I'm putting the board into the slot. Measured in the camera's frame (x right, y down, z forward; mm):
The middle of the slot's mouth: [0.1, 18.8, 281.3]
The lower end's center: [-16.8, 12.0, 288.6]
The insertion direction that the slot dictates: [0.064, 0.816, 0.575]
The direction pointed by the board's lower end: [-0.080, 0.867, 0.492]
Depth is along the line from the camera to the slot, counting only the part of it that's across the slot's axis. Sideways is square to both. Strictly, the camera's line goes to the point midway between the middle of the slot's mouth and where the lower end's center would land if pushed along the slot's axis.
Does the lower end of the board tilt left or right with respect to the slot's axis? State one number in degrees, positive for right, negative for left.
-9
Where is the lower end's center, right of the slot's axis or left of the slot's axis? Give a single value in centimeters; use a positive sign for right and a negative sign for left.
-1.59
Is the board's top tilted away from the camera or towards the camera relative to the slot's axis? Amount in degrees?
5° away
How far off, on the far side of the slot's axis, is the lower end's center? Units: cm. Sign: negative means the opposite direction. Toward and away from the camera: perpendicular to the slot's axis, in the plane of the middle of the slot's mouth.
1.13
